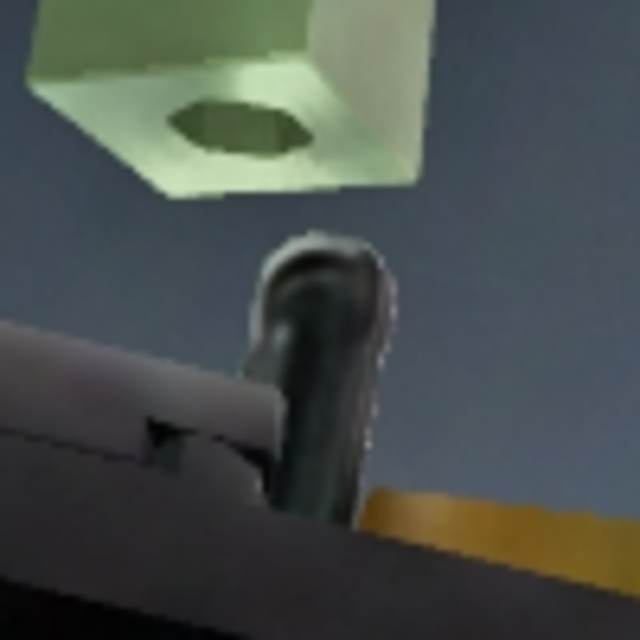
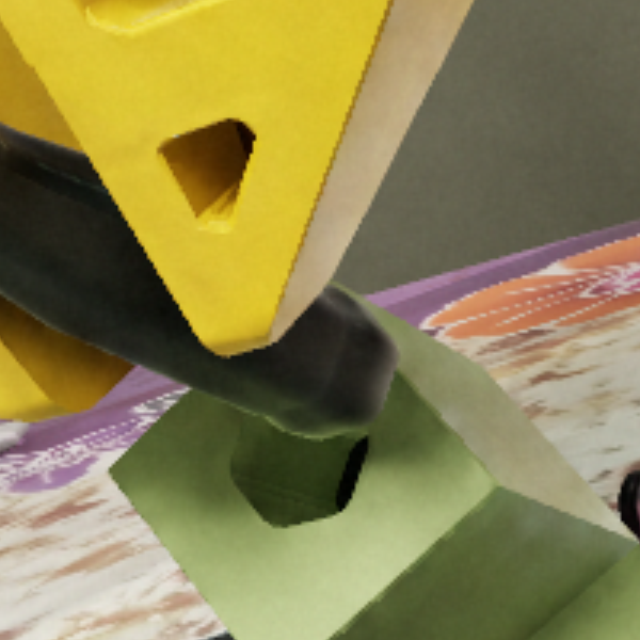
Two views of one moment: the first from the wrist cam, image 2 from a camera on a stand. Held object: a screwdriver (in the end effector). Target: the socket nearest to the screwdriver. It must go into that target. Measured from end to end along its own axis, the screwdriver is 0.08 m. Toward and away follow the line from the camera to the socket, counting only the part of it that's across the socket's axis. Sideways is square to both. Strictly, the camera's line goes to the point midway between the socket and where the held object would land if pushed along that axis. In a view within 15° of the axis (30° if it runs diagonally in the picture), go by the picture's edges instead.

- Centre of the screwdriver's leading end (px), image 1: (335, 251)
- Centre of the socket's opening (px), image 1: (240, 129)
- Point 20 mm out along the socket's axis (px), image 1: (207, 378)
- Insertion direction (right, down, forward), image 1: [0.13, -0.94, 0.32]
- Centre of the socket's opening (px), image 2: (297, 454)
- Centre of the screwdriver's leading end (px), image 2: (347, 377)
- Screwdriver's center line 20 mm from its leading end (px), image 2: (200, 304)
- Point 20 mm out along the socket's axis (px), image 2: (185, 415)
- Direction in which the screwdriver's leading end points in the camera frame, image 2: [0.56, 0.16, 0.81]
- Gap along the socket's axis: 10 mm
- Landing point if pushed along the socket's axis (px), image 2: (392, 399)
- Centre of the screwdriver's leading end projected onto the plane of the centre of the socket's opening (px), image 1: (348, 132)
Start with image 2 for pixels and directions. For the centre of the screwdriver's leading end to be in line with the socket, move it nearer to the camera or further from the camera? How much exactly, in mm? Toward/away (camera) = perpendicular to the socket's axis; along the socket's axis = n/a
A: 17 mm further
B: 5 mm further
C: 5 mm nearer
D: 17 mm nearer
B
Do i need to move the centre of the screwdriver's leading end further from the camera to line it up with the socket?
Yes
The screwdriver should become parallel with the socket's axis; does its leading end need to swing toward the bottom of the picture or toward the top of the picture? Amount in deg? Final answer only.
1° up
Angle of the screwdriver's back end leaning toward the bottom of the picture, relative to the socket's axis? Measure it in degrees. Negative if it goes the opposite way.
-1
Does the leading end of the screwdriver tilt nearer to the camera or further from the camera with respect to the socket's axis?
Nearer
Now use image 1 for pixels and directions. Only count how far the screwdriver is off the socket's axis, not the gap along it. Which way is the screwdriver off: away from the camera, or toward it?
toward
